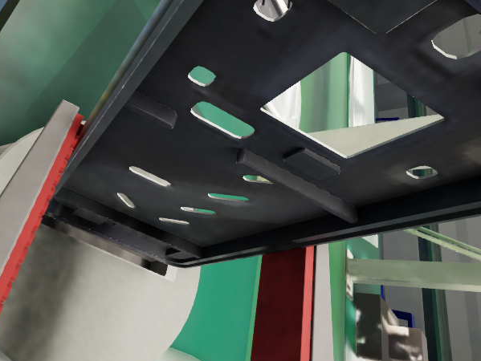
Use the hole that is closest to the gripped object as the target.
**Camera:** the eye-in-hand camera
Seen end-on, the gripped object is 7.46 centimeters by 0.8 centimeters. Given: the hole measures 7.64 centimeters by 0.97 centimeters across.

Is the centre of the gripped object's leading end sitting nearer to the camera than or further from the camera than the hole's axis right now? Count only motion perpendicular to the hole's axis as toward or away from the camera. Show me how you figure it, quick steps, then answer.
Leading end at (113, 233), hole at (105, 240)
Gap along the axis ≈ 7.3 mm
Pushed straight in, it lands at (106, 236)
Its miss has a component of 1.8 px further from the camera
Scale that way ≈ 1.87 px/mm
Offset = 1.8 / 1.87 = 1.0 mm
Answer: further
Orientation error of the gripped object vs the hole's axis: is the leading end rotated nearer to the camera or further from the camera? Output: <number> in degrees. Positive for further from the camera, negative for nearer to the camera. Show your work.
If it were straight, the gripped object would be seen about 31° from end-on
It's seen about 19° from end-on
Its back end leans 31 - 19 = 12° nearer to the camera, so its leading end points further from the camera
Answer: 12
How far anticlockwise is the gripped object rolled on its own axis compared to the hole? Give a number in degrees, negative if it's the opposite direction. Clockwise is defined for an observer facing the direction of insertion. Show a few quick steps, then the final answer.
Across its leading end, its midline runs from (45, 205) to (175, 259)
Matched to the hole, that would run from (44, 207) to (176, 257)
So it's rolled about 1° clockwise
Answer: -1
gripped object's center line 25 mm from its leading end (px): (132, 224)
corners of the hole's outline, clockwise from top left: (35, 196), (169, 258), (165, 277), (26, 217)
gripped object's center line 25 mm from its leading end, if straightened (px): (144, 224)
